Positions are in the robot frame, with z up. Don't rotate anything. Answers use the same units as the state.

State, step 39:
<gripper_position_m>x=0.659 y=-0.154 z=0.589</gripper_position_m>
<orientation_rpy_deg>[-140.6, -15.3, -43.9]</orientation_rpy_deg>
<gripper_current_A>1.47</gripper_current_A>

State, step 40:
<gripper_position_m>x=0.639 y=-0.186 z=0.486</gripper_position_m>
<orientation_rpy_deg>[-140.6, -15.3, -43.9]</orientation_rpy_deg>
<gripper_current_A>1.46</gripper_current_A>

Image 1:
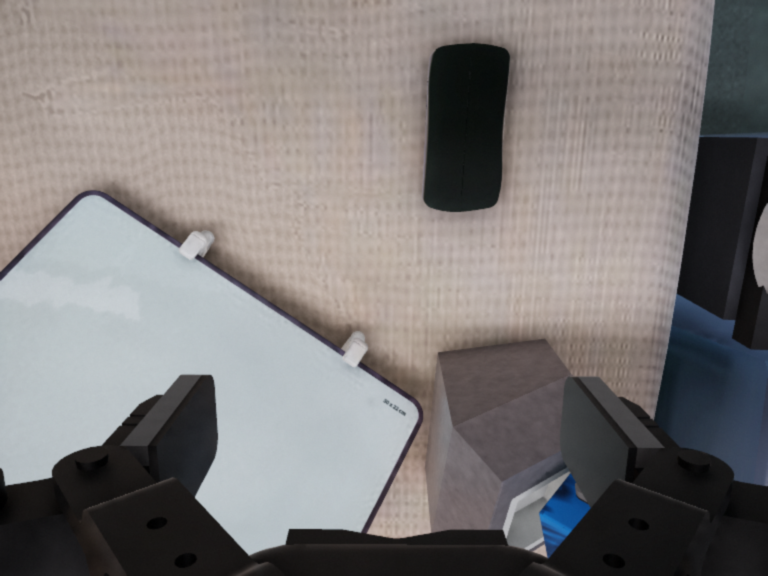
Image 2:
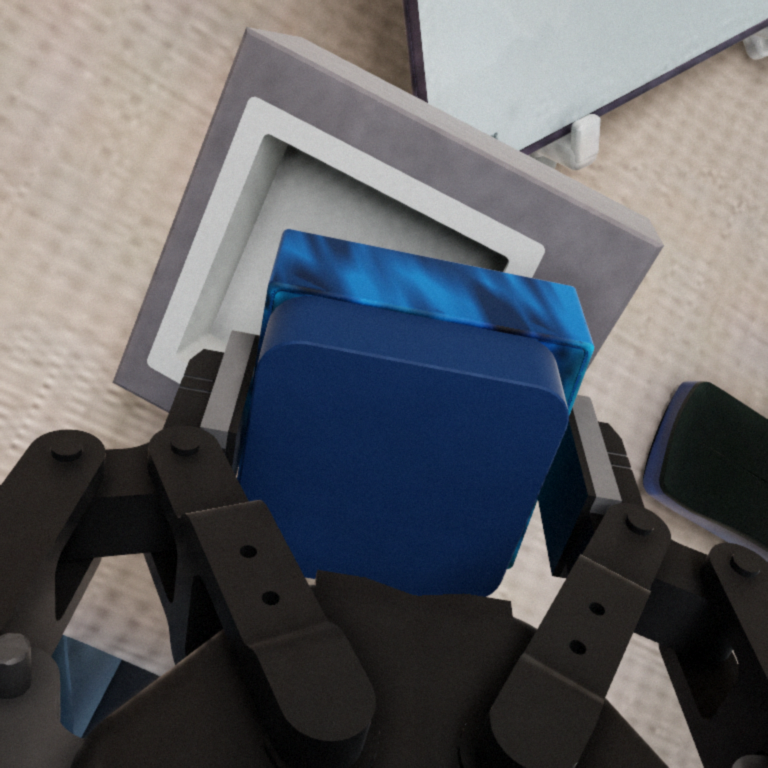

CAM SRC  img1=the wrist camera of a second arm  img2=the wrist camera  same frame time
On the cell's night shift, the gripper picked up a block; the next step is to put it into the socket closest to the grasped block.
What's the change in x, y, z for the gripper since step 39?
x=-0.020 y=-0.032 z=-0.103
